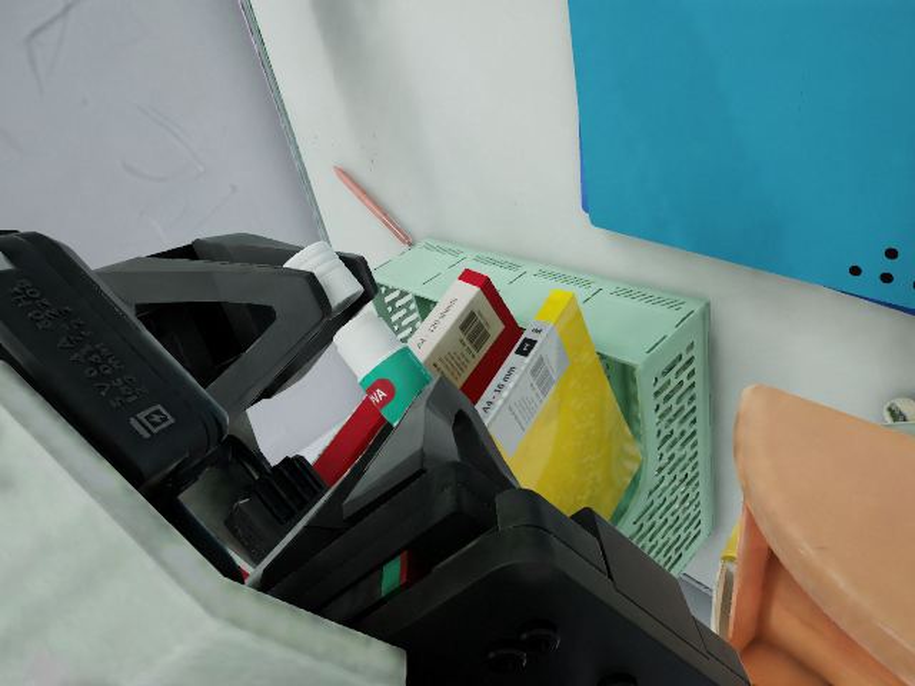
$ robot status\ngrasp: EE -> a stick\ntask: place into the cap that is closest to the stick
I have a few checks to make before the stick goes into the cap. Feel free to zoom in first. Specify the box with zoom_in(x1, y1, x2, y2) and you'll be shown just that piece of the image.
zoom_in(260, 250, 430, 420)
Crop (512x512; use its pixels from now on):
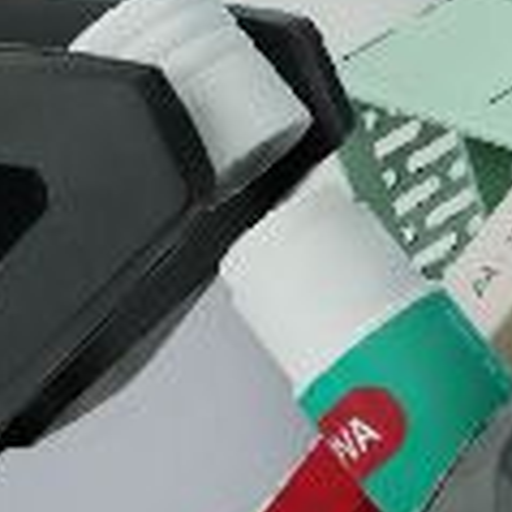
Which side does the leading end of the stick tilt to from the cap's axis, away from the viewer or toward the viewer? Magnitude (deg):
5° away
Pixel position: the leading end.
(276, 224)
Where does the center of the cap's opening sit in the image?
(239, 173)
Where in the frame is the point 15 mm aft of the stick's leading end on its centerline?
(364, 336)
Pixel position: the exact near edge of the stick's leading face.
(267, 212)
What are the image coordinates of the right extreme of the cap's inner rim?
(305, 123)
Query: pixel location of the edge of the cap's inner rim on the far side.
(246, 183)
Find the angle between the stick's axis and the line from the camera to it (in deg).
79
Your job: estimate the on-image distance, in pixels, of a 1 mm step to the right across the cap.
9.4
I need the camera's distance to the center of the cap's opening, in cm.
20.3 cm
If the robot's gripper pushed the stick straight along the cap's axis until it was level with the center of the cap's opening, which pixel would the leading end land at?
(233, 169)
